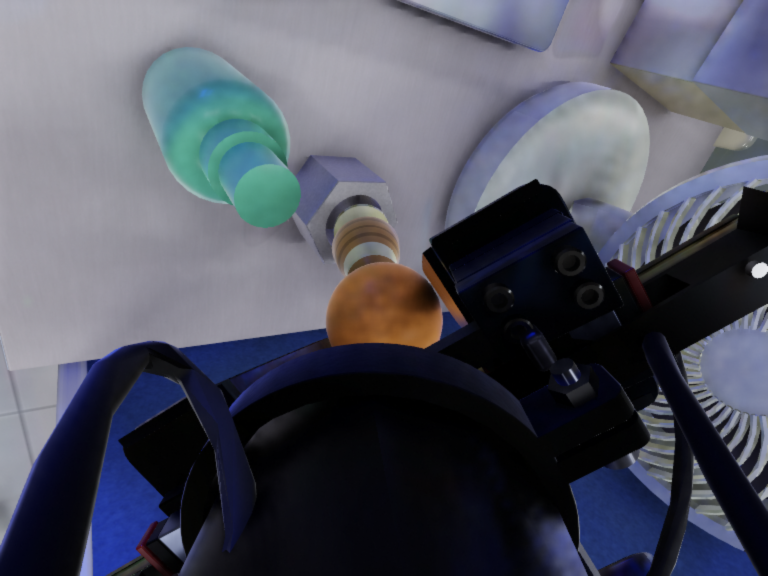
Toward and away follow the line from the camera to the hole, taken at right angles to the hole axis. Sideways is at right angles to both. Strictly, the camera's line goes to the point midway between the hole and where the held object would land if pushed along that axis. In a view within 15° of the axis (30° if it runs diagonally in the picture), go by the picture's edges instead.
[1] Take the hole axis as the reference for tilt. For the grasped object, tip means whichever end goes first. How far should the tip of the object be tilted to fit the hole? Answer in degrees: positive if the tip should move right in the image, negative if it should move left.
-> -13°
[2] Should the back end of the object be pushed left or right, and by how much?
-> Right, 13°
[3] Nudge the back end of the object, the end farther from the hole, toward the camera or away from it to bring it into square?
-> Away from it
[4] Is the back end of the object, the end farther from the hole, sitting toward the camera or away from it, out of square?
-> Toward the camera
